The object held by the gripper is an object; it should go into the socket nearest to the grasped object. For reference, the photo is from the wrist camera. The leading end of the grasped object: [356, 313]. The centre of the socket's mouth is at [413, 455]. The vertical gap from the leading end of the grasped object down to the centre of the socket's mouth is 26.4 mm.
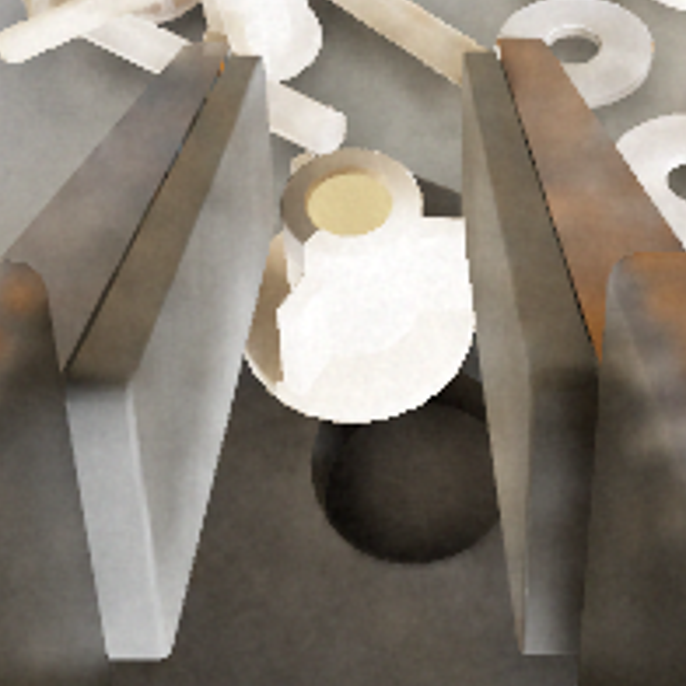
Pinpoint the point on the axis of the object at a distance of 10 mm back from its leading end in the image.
[353, 256]
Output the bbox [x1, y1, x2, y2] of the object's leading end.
[239, 219, 473, 423]
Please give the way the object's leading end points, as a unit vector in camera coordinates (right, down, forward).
[0.01, 0.69, 0.72]
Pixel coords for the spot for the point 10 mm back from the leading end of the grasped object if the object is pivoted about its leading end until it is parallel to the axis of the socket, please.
[342, 256]
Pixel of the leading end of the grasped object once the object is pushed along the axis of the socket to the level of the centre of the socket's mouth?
[385, 429]
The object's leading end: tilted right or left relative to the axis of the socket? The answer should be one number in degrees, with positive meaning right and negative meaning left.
-6
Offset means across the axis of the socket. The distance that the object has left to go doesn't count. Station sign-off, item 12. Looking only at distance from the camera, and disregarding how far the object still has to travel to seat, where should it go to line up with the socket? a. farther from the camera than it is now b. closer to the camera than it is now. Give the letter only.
b
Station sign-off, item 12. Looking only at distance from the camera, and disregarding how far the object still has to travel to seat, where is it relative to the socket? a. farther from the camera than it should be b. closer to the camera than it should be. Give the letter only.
a
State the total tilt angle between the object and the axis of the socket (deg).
6
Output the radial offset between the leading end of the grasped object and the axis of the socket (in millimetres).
5
